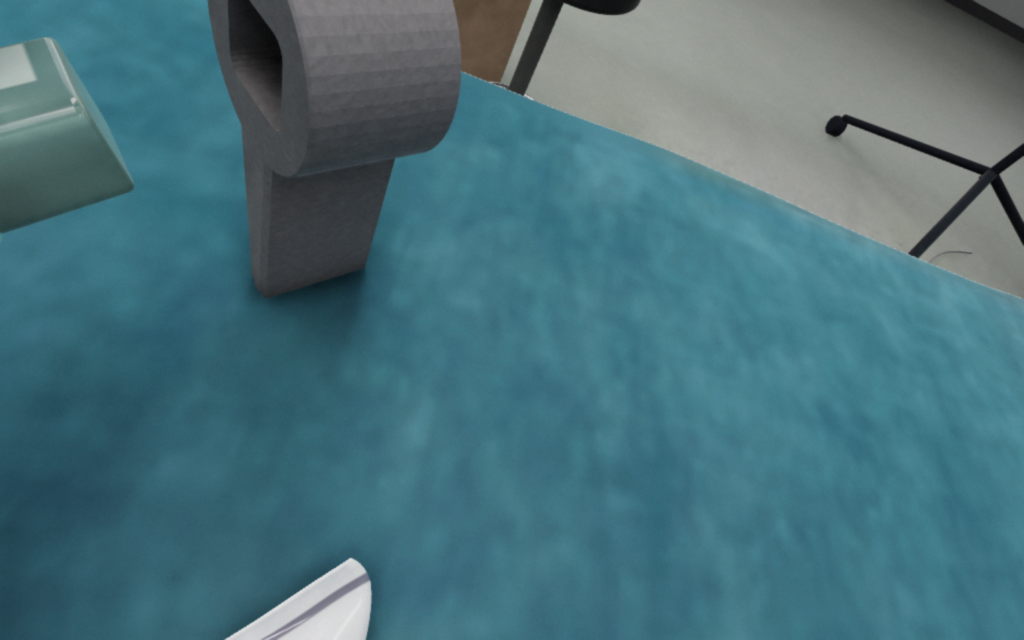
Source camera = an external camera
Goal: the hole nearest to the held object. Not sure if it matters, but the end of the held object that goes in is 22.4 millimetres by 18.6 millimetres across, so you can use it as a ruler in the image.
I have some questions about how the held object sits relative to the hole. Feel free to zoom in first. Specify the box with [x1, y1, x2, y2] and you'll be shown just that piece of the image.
[0, 0, 520, 520]
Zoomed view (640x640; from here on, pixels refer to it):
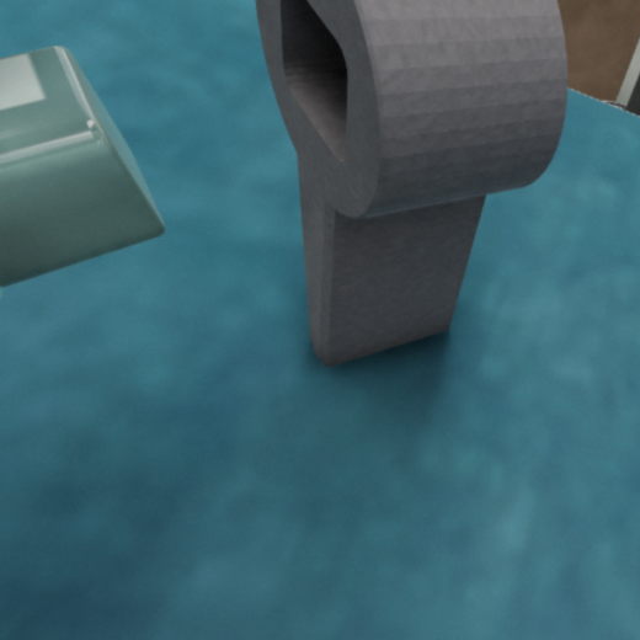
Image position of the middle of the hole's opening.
[312, 70]
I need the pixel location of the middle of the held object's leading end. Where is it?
[119, 141]
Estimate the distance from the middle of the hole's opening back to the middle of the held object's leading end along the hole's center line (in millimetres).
32.0 mm
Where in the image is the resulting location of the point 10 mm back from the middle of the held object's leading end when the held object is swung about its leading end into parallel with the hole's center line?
[27, 151]
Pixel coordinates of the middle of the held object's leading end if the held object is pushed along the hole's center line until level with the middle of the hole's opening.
[350, 117]
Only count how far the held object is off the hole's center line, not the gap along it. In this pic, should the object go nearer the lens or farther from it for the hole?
Farther
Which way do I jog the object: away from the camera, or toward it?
away
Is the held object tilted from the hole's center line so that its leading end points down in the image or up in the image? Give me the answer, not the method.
up
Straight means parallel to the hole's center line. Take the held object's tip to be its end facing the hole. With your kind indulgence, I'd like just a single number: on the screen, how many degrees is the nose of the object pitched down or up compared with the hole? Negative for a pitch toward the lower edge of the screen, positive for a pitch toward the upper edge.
+10°
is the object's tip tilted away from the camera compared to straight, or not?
no
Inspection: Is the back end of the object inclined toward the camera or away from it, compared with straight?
The back end is inclined 10° away from the camera.
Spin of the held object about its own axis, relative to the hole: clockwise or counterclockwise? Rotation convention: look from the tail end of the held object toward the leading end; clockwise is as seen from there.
counterclockwise
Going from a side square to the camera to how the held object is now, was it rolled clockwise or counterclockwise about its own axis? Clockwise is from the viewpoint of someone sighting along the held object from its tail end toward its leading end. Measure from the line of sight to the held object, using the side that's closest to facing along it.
clockwise
